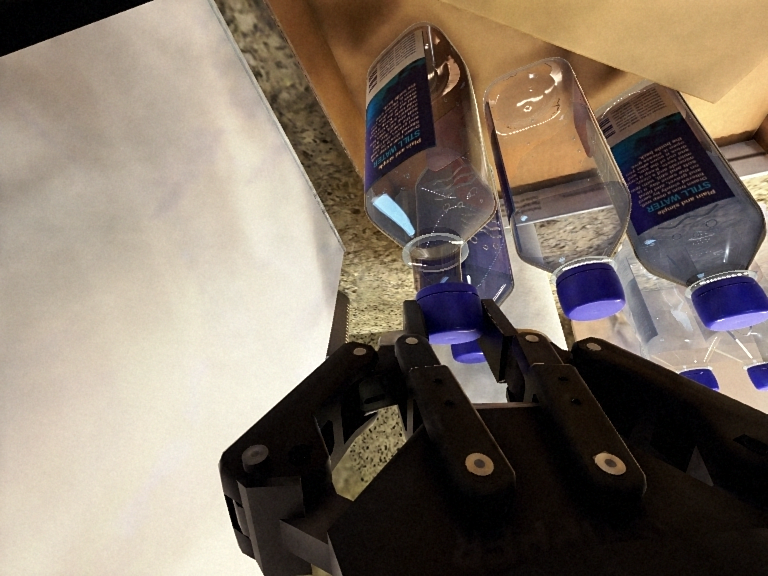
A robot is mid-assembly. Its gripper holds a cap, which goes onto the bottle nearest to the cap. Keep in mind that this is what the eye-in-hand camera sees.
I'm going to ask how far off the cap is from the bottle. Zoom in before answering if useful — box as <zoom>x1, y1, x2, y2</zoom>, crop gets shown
<zoom>390, 240, 500, 350</zoom>
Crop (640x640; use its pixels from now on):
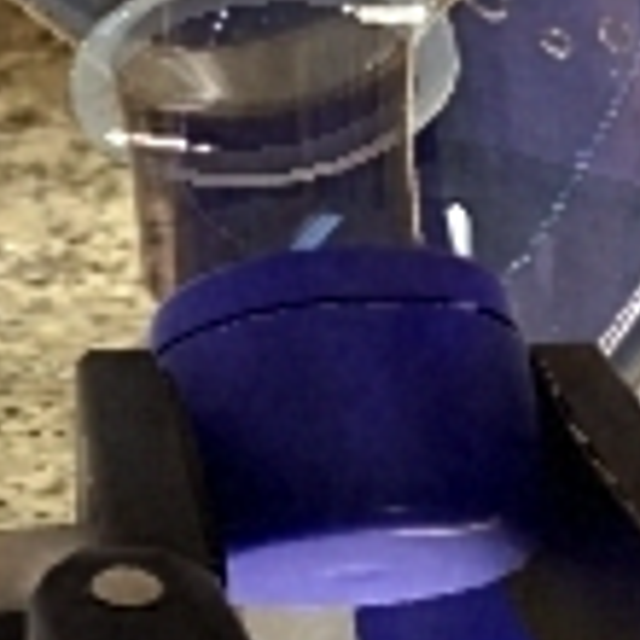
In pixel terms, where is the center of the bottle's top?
(280,268)
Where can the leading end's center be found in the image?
(326,308)
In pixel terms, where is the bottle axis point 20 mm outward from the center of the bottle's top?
(302,493)
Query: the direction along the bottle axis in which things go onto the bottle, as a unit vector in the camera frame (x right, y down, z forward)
[-0.01, -0.87, 0.48]
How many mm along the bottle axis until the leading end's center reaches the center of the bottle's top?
4.2 mm
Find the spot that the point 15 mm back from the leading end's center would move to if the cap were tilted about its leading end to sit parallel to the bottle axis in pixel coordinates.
(344,479)
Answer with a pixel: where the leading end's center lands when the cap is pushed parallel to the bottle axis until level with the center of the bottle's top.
(321,263)
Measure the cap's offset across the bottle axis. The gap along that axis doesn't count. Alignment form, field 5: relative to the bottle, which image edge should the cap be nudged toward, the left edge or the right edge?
Left edge
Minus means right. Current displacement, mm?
-3.3 mm
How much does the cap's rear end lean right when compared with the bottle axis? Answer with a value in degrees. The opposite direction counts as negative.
0.0
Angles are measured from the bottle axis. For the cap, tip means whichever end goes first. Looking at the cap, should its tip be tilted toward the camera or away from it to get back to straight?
away
